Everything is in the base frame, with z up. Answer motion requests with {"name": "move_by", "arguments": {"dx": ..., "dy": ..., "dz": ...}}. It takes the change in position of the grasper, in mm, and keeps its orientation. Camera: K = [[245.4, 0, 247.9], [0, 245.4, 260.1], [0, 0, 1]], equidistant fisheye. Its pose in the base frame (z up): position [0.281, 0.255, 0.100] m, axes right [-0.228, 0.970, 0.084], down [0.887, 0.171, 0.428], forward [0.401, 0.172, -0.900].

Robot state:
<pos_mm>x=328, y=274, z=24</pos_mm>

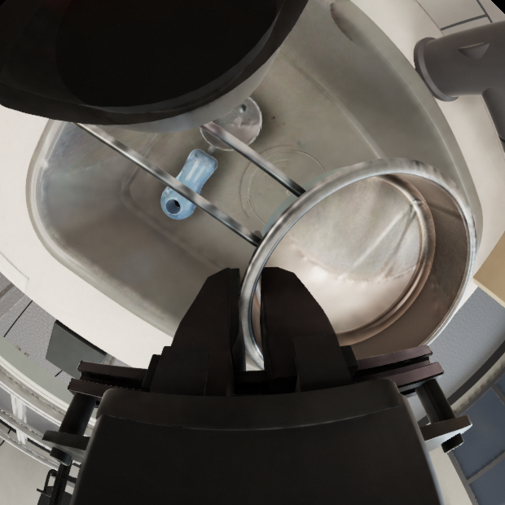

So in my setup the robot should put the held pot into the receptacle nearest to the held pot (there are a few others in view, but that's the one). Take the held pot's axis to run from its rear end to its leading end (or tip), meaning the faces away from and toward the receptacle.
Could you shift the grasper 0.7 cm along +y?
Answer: {"name": "move_by", "arguments": {"dx": 0, "dy": 7, "dz": 0}}
